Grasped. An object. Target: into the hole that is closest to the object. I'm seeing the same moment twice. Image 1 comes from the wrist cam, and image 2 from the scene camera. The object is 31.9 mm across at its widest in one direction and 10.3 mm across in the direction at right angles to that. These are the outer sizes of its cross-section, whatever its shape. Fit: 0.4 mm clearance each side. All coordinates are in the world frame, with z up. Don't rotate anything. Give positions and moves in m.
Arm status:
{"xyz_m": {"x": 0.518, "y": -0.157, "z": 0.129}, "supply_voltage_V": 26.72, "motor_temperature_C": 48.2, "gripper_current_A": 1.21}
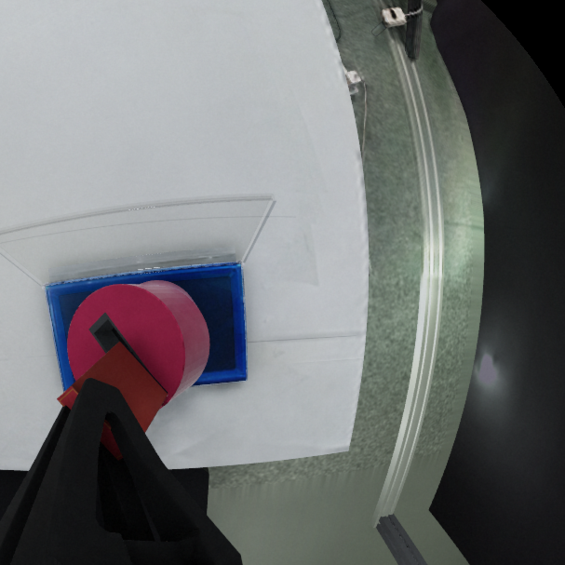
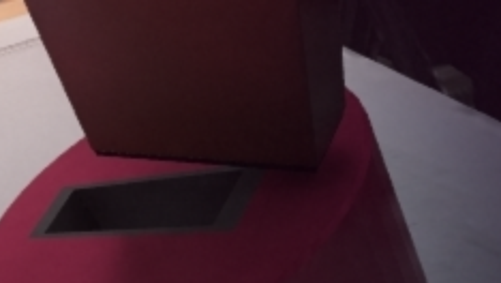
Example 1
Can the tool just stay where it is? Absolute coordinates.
{"x": 0.518, "y": -0.157, "z": 0.129}
